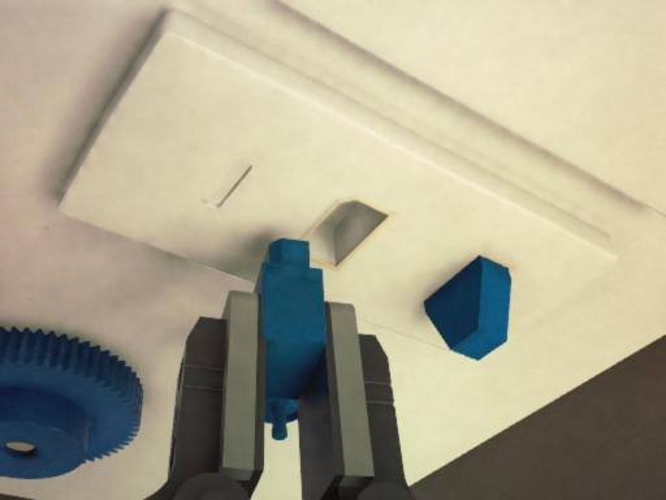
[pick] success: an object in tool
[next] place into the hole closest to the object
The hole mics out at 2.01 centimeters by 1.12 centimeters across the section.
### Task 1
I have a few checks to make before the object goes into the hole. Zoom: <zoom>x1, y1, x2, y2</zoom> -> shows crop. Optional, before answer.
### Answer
<zoom>130, 120, 480, 470</zoom>
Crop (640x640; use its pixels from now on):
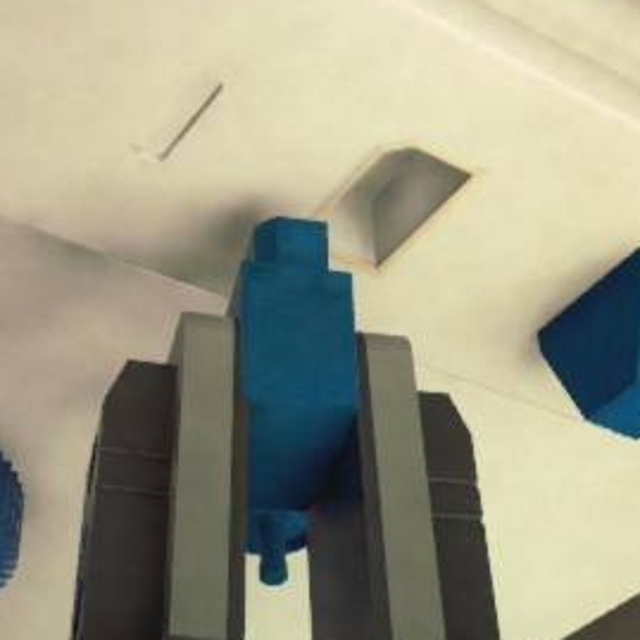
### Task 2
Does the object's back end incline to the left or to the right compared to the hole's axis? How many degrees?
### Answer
0°
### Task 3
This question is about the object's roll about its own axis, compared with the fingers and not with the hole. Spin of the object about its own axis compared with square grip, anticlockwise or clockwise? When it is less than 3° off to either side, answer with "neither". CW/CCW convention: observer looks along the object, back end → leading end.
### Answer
neither
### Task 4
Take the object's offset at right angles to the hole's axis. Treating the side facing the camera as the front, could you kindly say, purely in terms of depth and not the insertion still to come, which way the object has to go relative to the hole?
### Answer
Toward the front
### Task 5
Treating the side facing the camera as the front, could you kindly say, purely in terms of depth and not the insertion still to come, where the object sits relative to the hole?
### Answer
Behind it
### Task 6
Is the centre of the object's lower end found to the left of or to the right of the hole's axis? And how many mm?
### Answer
Left, 12.9 mm
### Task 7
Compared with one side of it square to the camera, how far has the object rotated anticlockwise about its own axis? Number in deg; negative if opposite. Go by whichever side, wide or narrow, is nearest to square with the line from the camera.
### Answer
-13
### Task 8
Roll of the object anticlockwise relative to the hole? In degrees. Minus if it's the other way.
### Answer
19
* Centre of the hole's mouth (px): (384, 208)
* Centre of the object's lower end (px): (277, 264)
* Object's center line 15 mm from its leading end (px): (279, 371)
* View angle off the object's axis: 51°
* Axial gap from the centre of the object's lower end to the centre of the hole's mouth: 6.5 mm
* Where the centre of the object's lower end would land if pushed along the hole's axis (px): (276, 221)
